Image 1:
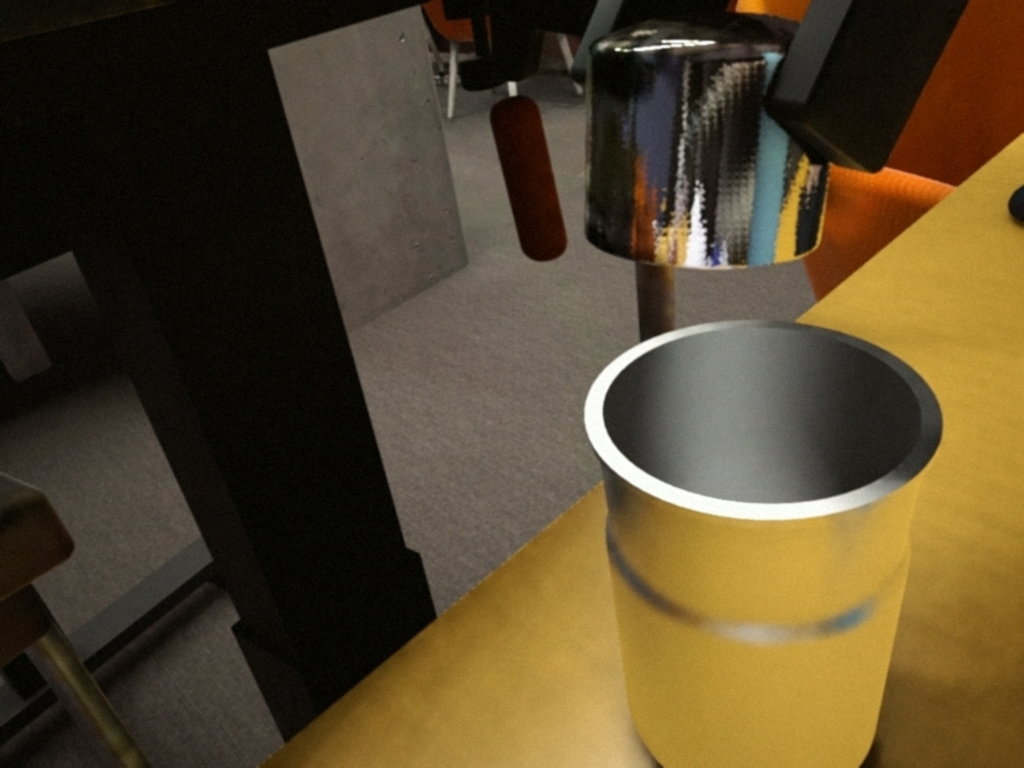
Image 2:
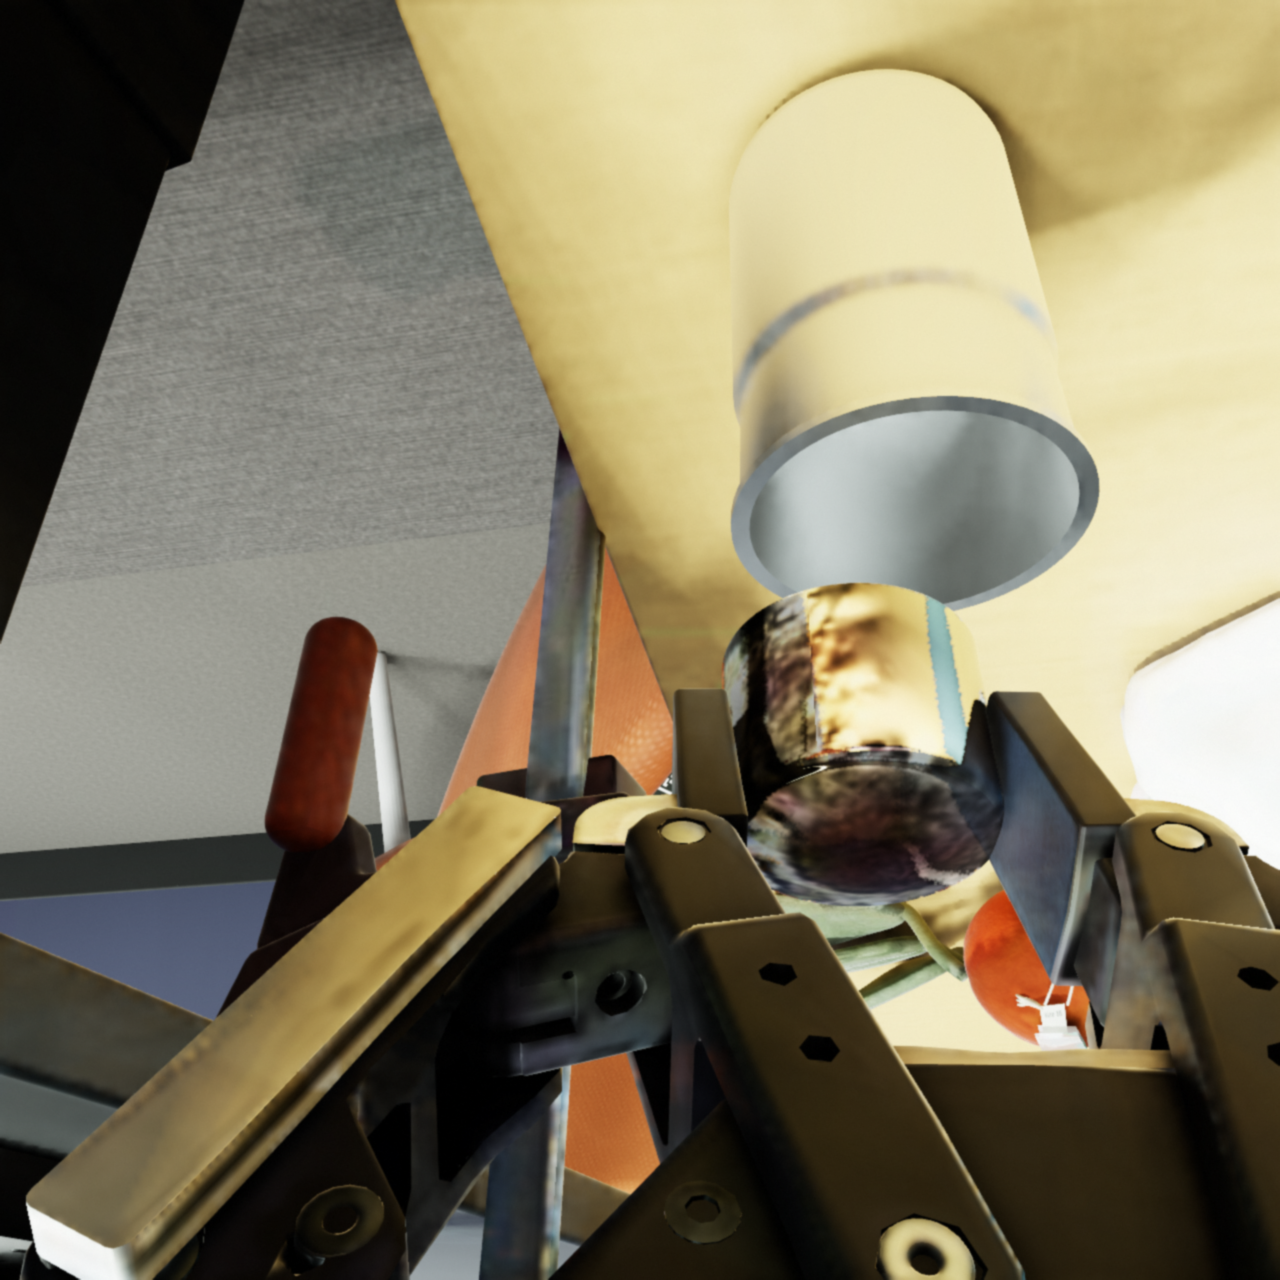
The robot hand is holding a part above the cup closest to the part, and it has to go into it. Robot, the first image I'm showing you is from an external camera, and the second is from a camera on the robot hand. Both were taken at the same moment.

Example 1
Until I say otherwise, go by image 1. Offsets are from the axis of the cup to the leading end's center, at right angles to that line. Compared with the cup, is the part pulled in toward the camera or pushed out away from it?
Pushed out
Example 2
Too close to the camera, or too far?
Too far.
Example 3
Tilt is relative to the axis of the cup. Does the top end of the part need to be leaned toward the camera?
Yes
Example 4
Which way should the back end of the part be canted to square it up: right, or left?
It should be canted left.
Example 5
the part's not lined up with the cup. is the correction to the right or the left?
to the right
